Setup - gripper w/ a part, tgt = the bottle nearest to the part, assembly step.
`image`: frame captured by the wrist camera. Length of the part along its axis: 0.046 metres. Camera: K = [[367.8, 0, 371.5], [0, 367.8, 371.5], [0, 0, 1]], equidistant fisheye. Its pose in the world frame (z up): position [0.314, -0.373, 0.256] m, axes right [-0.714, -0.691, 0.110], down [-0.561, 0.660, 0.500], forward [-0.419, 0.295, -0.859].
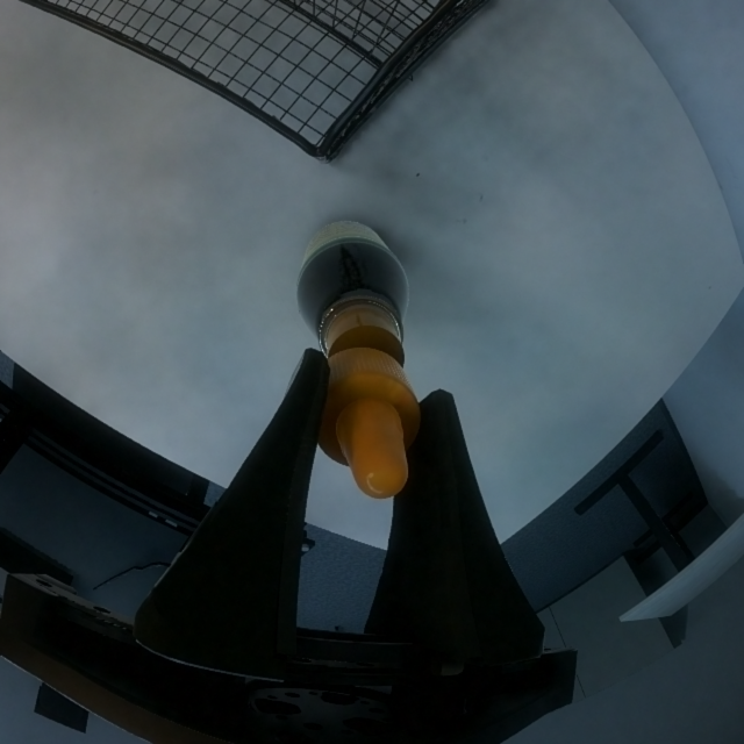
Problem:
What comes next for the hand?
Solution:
Swing the part's back end 3° left and 8° away from the camera, pivoting on its leading end. Shift the part 3.9 mm right and 6.8 mm toward the camera. Then guide it straight on.
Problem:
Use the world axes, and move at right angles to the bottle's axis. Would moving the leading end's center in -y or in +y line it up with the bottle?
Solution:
-y
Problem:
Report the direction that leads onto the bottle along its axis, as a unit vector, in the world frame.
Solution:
[0.00, 0.00, -1.00]
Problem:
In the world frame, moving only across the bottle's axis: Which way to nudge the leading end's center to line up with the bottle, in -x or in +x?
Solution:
+x
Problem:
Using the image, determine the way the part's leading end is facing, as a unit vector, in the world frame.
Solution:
[-0.08, 0.13, -0.99]
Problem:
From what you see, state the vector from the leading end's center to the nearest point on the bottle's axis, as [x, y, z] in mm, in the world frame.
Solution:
[2.9, -7.3, 0.0]
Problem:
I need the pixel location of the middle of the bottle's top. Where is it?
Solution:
[366, 361]
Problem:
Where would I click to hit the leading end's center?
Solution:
[359, 394]
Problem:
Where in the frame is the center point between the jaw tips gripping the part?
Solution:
[373, 388]
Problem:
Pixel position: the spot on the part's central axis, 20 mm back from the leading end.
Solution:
[368, 425]
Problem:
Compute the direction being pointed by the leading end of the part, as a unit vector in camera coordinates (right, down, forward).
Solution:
[-0.14, -0.36, 0.92]
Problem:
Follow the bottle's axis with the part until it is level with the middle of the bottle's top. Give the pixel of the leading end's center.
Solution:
[357, 381]
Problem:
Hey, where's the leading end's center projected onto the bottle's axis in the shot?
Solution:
[368, 373]
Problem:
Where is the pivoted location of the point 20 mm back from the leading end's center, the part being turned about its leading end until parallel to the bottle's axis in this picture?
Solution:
[365, 435]
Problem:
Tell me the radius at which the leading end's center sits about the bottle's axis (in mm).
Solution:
7.9
